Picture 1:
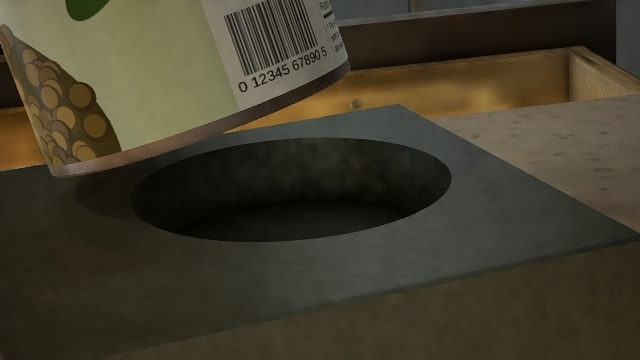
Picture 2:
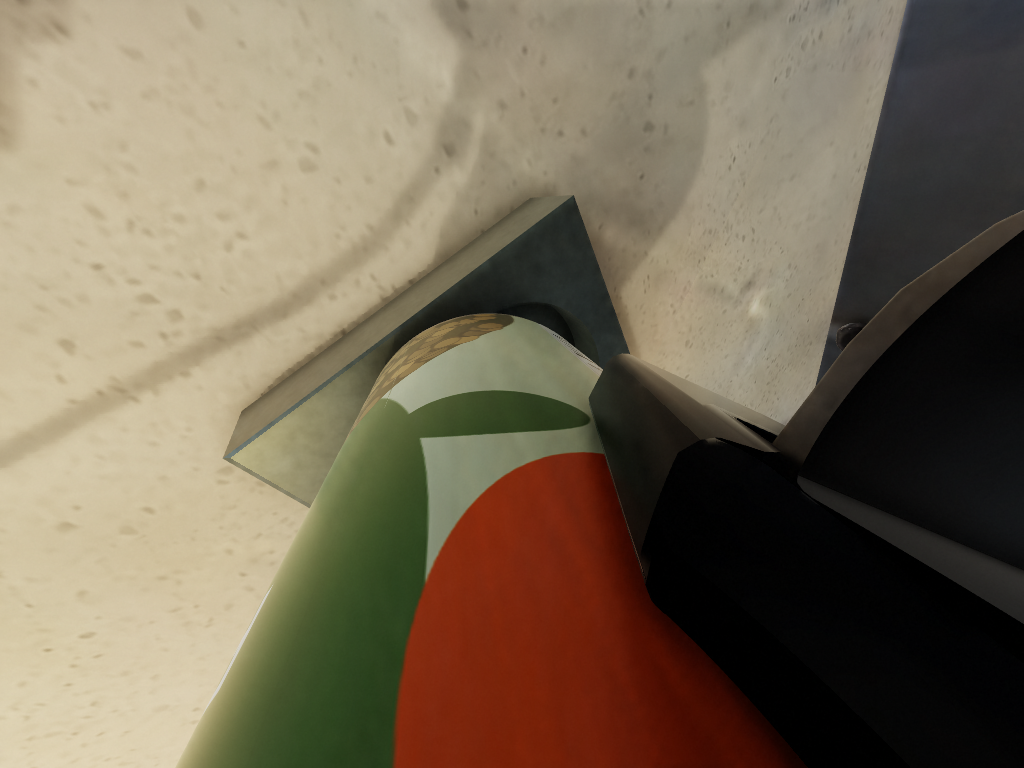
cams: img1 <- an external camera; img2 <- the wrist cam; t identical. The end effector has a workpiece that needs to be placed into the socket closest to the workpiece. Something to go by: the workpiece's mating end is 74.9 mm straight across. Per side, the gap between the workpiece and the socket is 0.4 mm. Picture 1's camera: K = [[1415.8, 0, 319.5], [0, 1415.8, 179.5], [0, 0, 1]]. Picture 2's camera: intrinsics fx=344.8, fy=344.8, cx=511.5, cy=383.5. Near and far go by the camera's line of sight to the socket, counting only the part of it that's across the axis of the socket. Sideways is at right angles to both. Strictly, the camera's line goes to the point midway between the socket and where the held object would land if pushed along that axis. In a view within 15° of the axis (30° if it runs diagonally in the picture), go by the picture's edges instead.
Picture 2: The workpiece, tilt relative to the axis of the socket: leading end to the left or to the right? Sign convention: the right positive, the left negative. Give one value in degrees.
10
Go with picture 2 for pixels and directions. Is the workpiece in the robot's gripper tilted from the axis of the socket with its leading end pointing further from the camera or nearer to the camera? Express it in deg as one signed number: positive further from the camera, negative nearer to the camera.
13
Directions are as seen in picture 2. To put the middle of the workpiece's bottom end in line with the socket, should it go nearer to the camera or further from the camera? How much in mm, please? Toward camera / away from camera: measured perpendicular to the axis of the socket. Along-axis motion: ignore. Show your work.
Picture 2: leading end at (488, 426), socket at (522, 399)
Picture 1: leading end at (202, 120), socket at (290, 184)
Let g be the gap along the axis, d the offset away from picture 2's camera, and s the offset to the right in picture 2
s ≈ -15.4 mm
In picture 2 it looks -2.0 mm out along the axis: 0.64 g + 0.77 d + 0.07 s = -2.0
In picture 1 it looks 16.6 mm out along the axis: 0.95 g - 0.29 d + 0.12 s = 16.6
Solving: g = 15.2 mm, d = -13.8 mm
So: Further, 13.8 mm
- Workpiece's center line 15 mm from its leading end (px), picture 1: (180, 60)
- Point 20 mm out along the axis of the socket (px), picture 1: (284, 102)
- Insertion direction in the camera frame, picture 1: [0.07, 0.95, 0.31]
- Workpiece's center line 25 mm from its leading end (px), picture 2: (498, 472)
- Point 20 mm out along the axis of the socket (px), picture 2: (548, 424)
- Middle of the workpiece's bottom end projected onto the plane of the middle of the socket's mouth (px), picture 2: (472, 405)
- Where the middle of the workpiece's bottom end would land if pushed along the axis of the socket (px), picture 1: (208, 181)
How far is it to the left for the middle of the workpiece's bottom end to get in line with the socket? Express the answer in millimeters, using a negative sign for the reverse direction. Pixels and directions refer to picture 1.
-19.4
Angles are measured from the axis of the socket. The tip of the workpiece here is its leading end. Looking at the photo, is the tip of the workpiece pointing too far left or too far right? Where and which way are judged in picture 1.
It's pointing too far right.
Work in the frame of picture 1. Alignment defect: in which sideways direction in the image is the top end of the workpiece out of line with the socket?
Left
